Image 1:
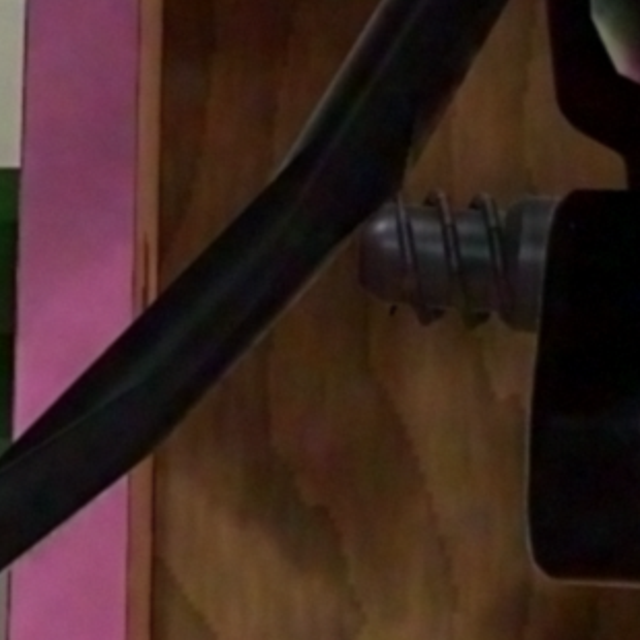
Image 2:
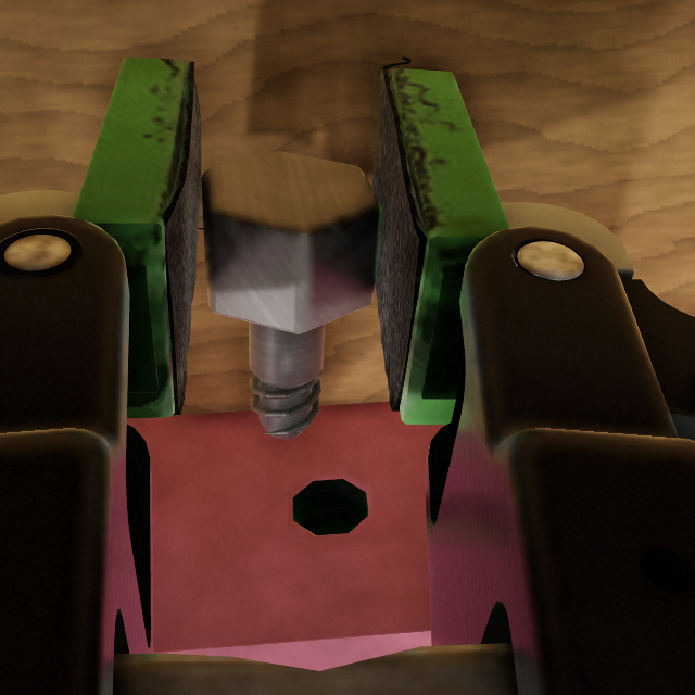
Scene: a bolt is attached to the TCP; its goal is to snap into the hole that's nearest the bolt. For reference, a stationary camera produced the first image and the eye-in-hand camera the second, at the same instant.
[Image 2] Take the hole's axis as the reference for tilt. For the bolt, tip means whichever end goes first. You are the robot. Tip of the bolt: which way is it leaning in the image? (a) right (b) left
b

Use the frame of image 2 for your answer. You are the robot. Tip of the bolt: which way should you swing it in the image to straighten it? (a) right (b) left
a

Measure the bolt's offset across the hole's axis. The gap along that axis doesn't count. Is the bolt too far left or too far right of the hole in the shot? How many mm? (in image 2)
Left, 5.9 mm

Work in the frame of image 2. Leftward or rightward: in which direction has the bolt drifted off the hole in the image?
Leftward

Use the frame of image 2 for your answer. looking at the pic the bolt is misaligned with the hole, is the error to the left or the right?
to the left
